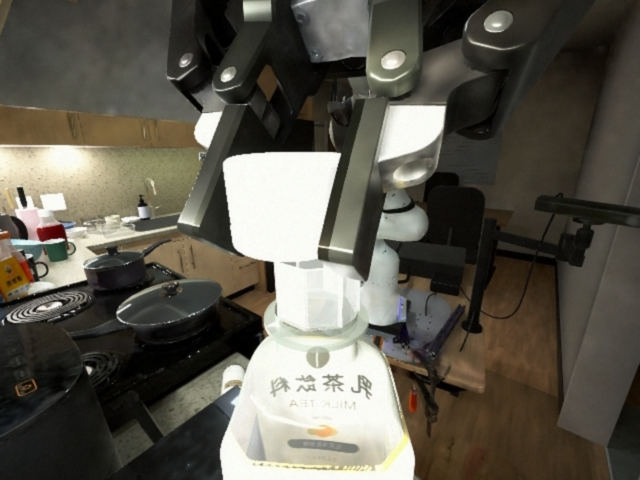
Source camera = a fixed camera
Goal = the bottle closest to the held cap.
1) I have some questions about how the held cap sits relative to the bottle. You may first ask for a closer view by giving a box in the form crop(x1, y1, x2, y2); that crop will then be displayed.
crop(160, 80, 380, 300)
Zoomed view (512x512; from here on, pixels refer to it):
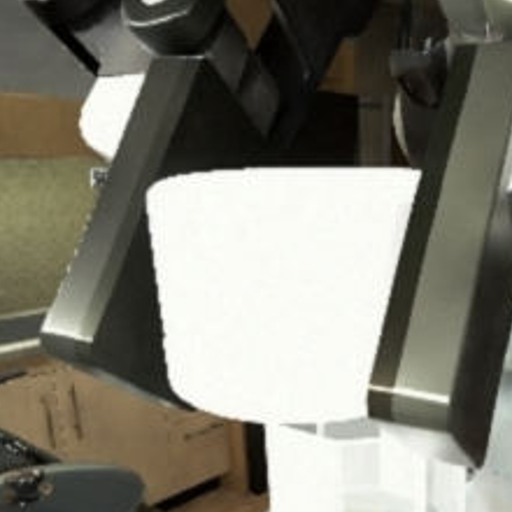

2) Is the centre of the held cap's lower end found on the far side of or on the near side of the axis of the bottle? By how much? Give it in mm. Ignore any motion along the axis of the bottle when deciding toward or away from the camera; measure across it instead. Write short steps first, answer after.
Bottom at (309, 368), bottle at (362, 403)
Gap along the axis ≈ 6.1 mm
Pushed straight on, it lands at (311, 416)
Its miss has a component of 10.7 px to the near side
Scale that way ≈ 2.82 px/mm
Offset = 10.7 / 2.82 = 3.8 mm
=> Near side, 3.8 mm

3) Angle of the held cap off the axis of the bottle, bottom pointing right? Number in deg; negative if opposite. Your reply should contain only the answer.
+1

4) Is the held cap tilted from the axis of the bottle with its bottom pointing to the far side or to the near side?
Far side

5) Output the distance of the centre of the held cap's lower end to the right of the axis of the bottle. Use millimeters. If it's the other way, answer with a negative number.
-6.3

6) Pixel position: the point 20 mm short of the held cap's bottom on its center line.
(297, 195)

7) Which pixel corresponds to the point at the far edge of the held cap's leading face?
(312, 323)

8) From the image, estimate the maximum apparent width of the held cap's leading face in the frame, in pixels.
273 px

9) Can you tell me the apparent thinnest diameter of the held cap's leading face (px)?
110 px

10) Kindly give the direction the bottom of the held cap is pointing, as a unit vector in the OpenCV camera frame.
[0.03, 0.91, 0.41]

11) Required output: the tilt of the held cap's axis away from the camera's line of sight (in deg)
67°

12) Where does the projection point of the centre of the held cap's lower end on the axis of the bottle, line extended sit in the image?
(361, 358)
